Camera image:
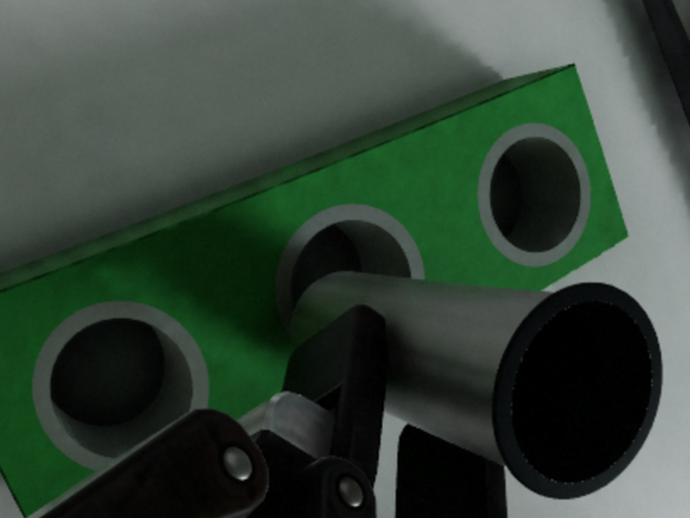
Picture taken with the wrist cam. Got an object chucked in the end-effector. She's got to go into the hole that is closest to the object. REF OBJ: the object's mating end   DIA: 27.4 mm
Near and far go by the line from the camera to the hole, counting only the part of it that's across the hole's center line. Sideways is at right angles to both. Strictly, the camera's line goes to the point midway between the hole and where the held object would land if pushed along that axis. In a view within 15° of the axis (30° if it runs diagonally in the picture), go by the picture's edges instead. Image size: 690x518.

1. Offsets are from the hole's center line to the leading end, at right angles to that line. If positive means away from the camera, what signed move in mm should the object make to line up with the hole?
+3 mm
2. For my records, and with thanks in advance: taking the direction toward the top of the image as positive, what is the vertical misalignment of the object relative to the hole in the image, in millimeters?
-10 mm
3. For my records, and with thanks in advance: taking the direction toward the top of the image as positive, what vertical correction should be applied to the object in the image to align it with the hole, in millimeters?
+10 mm
